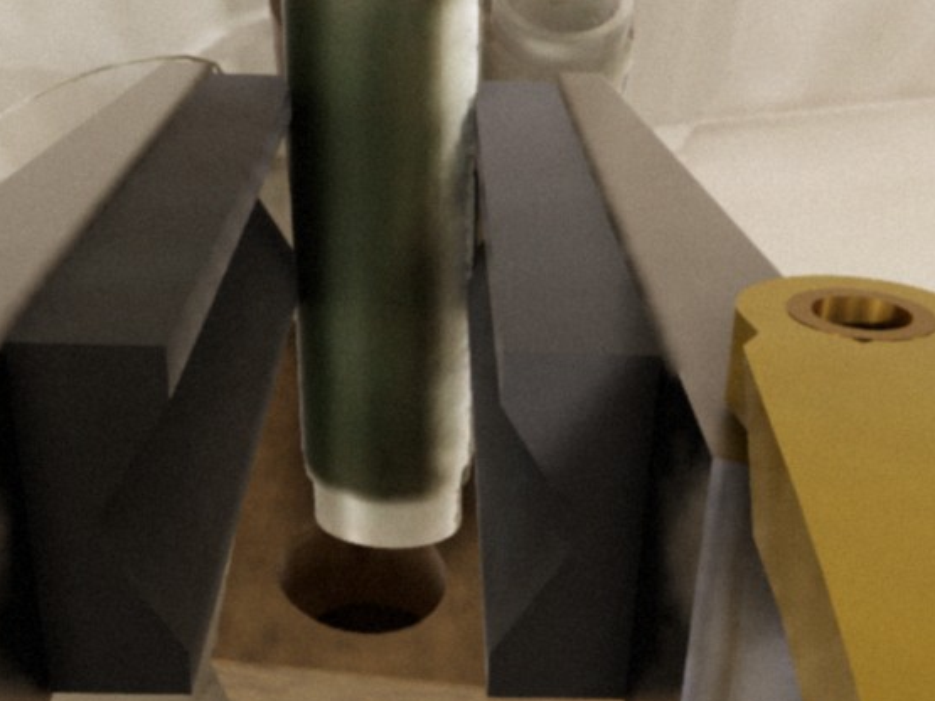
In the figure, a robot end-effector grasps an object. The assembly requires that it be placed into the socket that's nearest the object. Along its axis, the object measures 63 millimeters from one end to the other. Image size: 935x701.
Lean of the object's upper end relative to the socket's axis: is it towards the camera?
no
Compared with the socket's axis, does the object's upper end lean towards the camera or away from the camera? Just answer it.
away
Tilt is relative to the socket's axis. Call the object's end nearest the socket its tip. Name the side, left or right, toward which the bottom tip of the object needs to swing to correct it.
right
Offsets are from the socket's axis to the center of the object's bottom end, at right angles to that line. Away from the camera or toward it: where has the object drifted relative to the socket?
Away from it
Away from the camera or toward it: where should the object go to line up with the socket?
Toward it
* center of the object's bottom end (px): (388, 518)
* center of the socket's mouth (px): (361, 571)
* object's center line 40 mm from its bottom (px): (383, 136)
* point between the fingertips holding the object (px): (383, 192)
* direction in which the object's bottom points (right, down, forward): [-0.02, 0.86, 0.51]
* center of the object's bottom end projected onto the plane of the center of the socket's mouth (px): (389, 534)
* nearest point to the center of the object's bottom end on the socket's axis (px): (359, 557)
